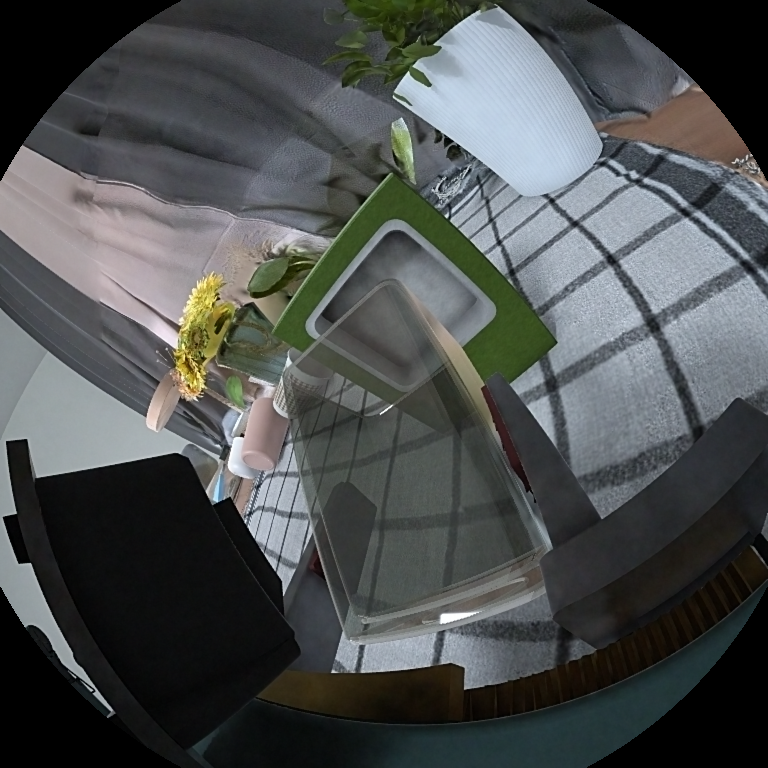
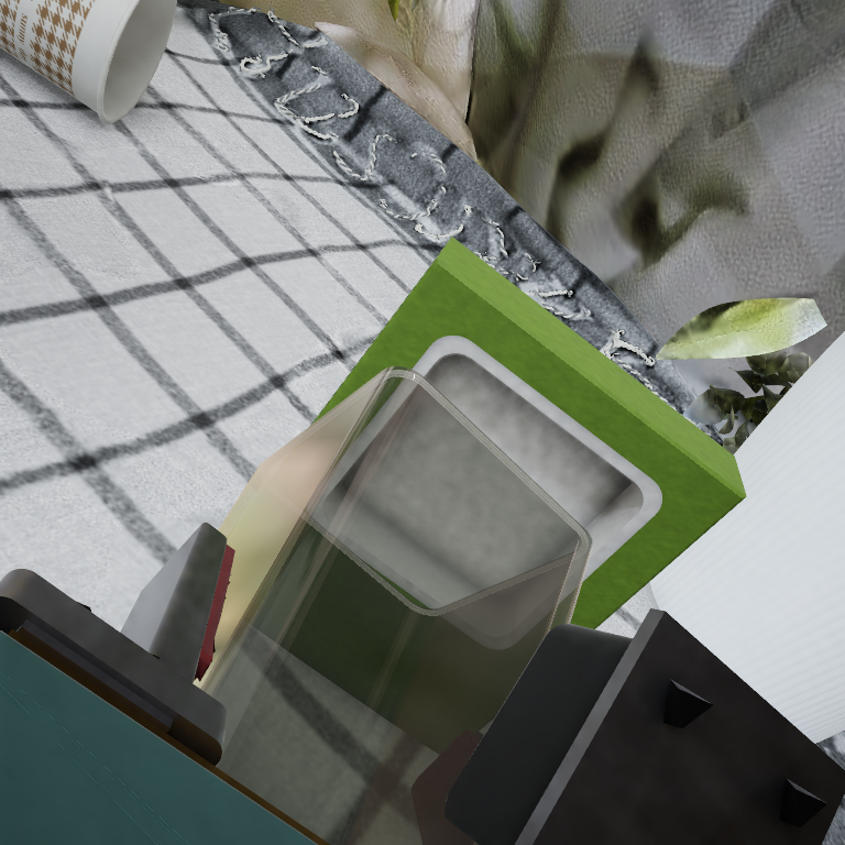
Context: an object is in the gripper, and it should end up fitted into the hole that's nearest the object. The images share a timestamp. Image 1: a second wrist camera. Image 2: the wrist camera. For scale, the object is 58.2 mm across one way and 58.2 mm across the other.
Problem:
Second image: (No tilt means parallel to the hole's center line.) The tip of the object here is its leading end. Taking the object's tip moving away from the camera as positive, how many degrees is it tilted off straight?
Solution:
-18°
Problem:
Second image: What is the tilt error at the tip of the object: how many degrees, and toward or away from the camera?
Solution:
18° toward the camera
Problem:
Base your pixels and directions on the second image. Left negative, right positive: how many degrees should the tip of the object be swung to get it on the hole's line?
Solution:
-4°
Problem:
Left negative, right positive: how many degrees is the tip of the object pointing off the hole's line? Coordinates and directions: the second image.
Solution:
4°
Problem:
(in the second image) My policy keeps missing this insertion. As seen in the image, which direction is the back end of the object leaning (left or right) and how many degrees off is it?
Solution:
Left, 4 degrees
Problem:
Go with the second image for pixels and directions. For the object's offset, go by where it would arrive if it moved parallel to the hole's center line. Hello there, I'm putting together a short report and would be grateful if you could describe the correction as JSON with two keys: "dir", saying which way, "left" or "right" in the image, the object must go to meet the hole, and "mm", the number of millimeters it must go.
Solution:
{"dir": "right", "mm": 13.0}
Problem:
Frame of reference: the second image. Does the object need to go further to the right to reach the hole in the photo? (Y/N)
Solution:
Y
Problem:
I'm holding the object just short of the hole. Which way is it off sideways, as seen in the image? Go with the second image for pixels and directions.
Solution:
Left.
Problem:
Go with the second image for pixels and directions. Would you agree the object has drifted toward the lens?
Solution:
Yes
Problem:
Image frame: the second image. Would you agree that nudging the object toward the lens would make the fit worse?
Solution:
Yes
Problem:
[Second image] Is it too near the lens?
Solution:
Yes
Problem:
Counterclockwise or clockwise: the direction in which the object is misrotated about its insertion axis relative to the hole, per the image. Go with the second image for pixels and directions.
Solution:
clockwise
